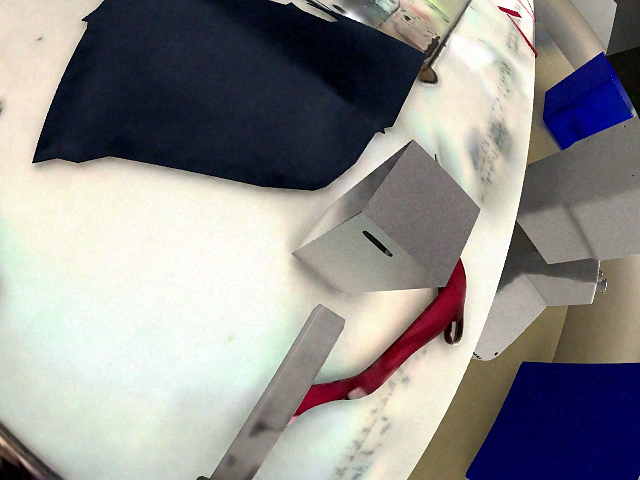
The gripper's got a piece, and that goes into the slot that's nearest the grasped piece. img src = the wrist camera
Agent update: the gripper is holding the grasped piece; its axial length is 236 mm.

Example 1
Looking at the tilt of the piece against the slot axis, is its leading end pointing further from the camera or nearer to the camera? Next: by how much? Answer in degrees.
Further, 1°
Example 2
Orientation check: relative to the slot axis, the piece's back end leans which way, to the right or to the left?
Right
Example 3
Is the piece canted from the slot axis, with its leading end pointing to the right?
No
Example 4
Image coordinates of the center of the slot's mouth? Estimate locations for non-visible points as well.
x=377, y=243
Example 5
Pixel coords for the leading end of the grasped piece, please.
x=332, y=312
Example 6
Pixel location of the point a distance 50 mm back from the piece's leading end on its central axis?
x=248, y=451
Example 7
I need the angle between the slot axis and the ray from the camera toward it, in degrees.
65°
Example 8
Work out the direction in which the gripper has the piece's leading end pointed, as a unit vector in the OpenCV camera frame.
[0.49, -0.79, 0.36]
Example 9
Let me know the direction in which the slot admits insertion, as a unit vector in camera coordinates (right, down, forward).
[0.57, -0.75, 0.33]
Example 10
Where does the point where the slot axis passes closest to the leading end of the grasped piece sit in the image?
x=332, y=311
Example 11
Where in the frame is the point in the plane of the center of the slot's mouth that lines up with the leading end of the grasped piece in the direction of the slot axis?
x=377, y=245
